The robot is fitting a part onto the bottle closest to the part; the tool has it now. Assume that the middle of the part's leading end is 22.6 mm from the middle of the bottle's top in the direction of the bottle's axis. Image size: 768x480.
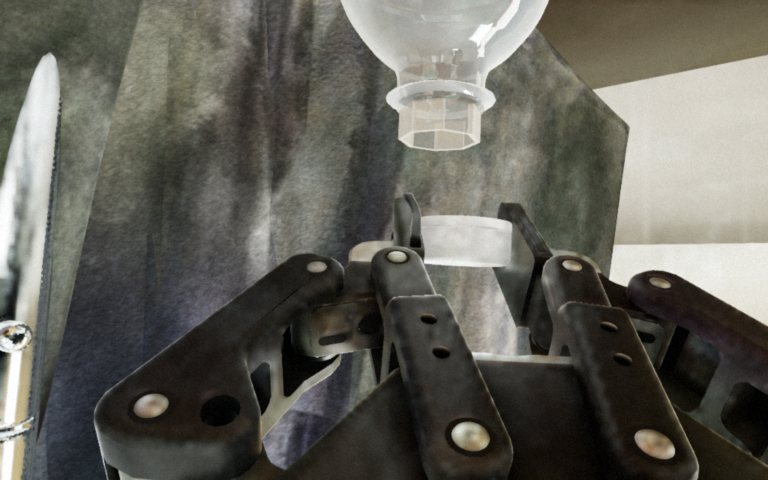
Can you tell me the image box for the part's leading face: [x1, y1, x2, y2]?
[412, 215, 512, 228]

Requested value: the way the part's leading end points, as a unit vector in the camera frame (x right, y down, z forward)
[0.06, -0.99, 0.09]

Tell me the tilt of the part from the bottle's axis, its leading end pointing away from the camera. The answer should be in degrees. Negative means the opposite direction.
0

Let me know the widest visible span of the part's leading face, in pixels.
100 px

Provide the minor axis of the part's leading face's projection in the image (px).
13 px

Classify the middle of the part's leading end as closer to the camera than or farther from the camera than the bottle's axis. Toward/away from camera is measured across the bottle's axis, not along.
Farther

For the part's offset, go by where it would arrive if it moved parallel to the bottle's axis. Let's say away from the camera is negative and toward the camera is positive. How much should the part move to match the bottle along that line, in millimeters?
+5.4 mm

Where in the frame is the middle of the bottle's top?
(439, 140)

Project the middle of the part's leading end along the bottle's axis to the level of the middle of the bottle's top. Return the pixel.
(464, 146)

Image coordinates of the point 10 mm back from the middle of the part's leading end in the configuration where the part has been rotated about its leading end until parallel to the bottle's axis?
(460, 256)

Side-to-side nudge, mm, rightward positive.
-7.3 mm

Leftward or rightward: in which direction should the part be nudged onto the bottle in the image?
Leftward

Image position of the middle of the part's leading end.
(461, 222)
